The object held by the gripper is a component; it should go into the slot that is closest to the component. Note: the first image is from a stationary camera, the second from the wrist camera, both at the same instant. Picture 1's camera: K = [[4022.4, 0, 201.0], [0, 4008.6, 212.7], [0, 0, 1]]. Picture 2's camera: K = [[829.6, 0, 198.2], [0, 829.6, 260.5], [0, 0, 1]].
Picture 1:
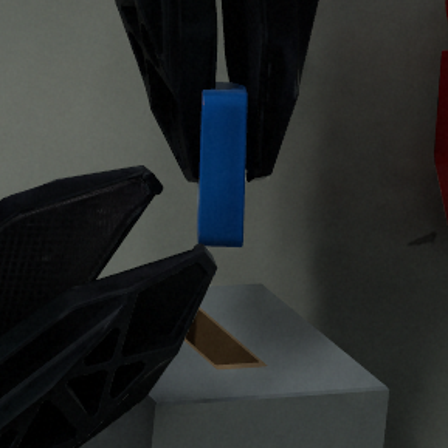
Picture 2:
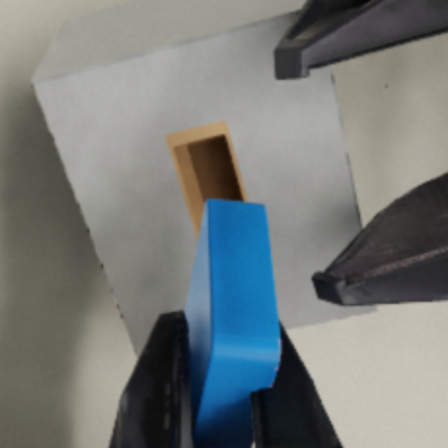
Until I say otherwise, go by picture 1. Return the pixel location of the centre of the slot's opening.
(206, 336)
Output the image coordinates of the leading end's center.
(219, 239)
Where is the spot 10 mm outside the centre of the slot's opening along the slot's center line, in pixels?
(210, 292)
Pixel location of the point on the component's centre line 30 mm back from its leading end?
(223, 96)
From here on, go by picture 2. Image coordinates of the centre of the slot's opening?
(221, 216)
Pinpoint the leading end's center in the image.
(220, 267)
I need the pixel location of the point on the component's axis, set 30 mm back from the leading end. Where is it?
(226, 412)
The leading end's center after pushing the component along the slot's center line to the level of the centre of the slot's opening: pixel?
(219, 206)
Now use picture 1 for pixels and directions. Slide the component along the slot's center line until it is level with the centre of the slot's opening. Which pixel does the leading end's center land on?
(210, 340)
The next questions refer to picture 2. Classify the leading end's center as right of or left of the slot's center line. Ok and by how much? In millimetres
Left, 0.3 mm
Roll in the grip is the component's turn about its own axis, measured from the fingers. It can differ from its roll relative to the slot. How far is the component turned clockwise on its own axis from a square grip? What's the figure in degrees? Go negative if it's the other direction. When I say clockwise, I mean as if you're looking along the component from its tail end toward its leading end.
14
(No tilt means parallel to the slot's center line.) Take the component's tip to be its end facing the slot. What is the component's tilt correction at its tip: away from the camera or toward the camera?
The tip needs 12° away from the camera.
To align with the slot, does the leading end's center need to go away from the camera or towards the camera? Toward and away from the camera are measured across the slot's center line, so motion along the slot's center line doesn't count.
Away
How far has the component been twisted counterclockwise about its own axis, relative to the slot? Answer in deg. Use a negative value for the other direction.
-23
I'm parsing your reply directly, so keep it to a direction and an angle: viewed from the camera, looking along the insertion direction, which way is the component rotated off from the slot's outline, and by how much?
clockwise 23°
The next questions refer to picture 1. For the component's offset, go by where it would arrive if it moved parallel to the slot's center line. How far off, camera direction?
2.1 mm too close to the camera.
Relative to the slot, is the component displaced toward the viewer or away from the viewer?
Toward the viewer
